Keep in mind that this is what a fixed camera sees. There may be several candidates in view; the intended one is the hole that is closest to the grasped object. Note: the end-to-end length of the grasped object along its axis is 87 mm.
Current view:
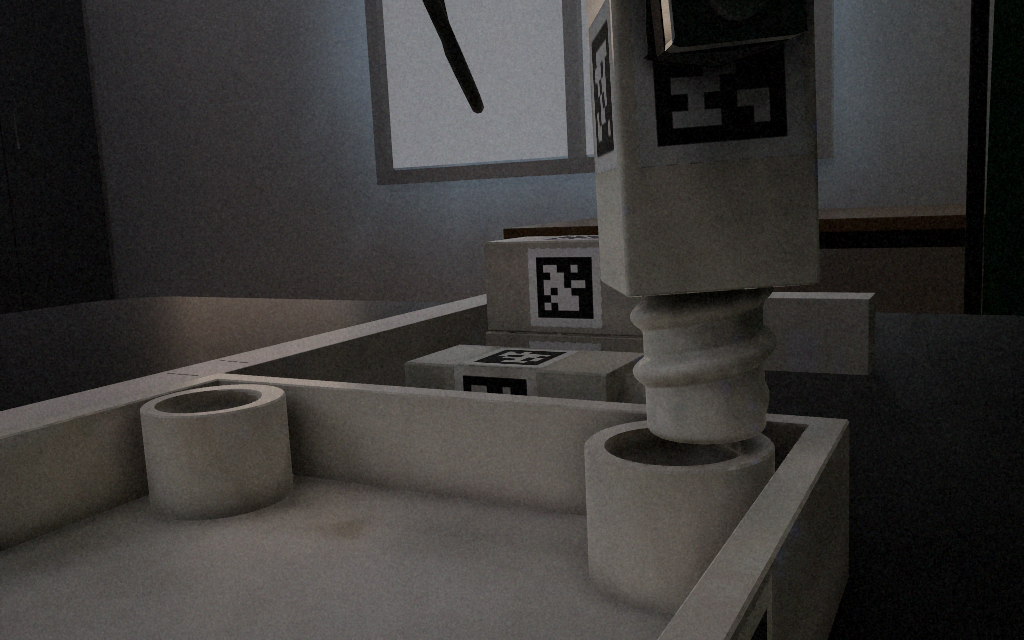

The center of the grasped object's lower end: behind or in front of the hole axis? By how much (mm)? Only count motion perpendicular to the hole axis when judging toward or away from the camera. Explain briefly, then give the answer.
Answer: Lower end at (706, 430), hole at (673, 444)
Gap along the axis ≈ 1.9 mm
Pushed straight in, it lands at (706, 441)
Its miss has a component of 3.0 px away from the viewer
Scale that way ≈ 1.64 px/mm
Offset = 3.0 / 1.64 = 1.8 mm
Answer: behind, 1.8 mm
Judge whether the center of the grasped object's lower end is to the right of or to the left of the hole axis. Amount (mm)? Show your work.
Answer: Lower end at (706, 430), hole at (673, 444)
Gap along the axis ≈ 1.9 mm
Pushed straight in, it lands at (706, 441)
Its miss has a component of 33.3 px to the right
Scale that way ≈ 5.9 px/mm
Offset = 33.3 / 5.9 = 5.6 mm
Answer: right, 5.6 mm
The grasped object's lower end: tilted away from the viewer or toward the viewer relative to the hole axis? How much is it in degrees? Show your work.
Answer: If it were straight, the grasped object would be seen about 74° from end-on
It's seen about 75° from end-on
Its tail end leans 75 - 74 = 1° away from the viewer, so its lower end points toward the viewer
Answer: toward, 1°
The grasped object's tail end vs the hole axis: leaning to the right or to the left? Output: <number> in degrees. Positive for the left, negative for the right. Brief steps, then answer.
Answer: Lower end at (706, 430)
50 mm back along its center line: (694, 137)
If it were straight, that would be at (701, 136)
The difference has a component of 6.3 px to the left
At about 6.19 px/mm, that's 6.3 / 6.19 = 1.0 mm
Its tail end leans asin(1.0 / 50) = 1° that way, so its lower end points to the right
Answer: 1
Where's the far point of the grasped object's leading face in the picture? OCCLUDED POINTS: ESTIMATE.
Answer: (704, 416)
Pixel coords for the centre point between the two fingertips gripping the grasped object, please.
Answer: (690, 88)
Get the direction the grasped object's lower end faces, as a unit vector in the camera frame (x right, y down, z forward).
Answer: [0.07, 0.99, 0.12]
